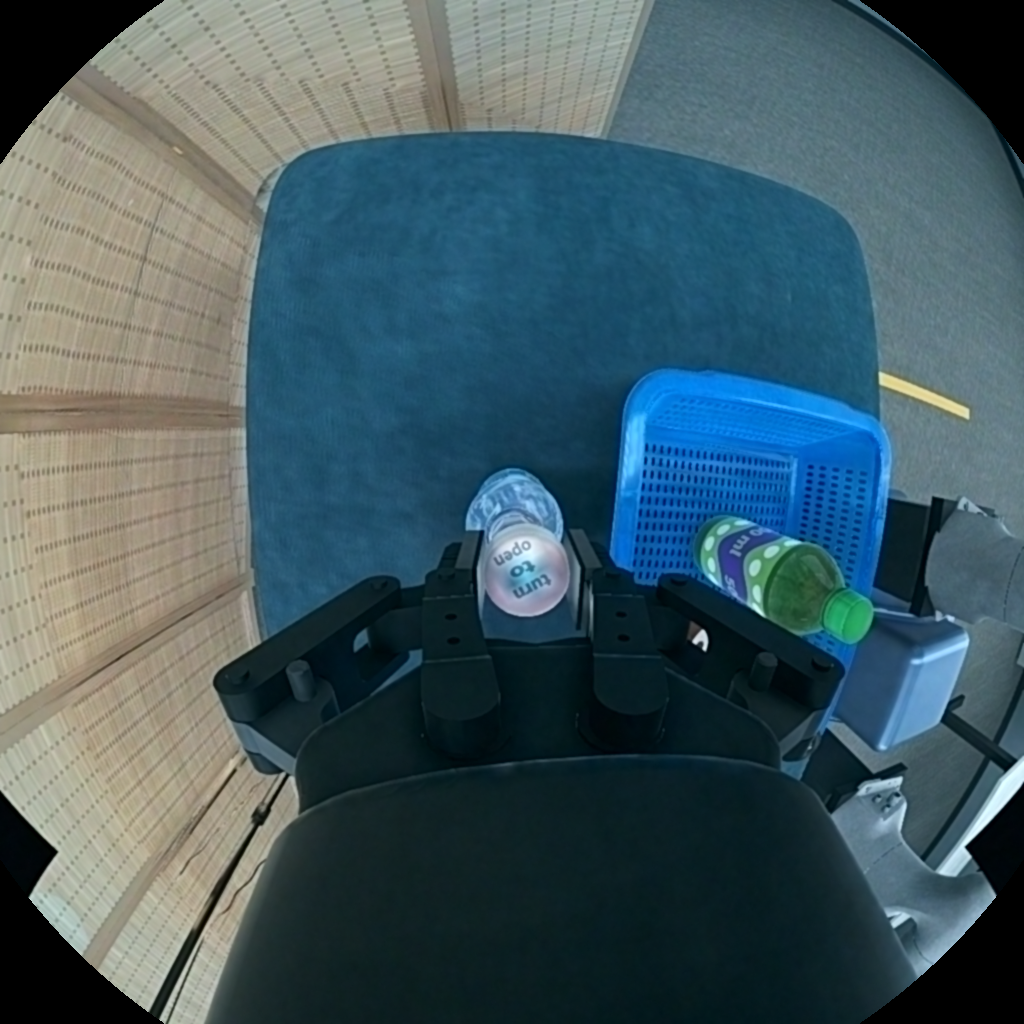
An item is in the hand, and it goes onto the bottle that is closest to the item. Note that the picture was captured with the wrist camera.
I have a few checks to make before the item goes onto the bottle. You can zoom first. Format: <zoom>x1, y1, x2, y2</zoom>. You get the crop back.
<zoom>420, 450, 610, 640</zoom>
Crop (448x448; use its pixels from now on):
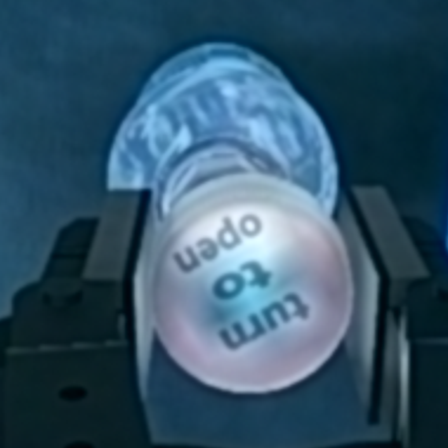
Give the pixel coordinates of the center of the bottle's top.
(225, 220)
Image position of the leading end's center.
(247, 269)
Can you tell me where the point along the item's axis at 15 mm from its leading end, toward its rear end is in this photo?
(251, 295)
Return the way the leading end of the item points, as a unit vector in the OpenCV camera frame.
[-0.01, -0.13, 0.99]
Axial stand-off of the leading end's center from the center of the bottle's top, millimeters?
Unclear when looking along the axis: roughly 57 to 80 mm. A look from the side would settle it.
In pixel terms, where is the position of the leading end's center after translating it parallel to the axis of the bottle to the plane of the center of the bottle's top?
(235, 187)
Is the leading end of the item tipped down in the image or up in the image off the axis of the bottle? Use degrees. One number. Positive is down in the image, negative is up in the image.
2
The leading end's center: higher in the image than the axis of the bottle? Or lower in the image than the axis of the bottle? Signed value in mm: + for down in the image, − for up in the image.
-7.5
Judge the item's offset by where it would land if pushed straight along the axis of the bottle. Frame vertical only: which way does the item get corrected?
Toward the bottom
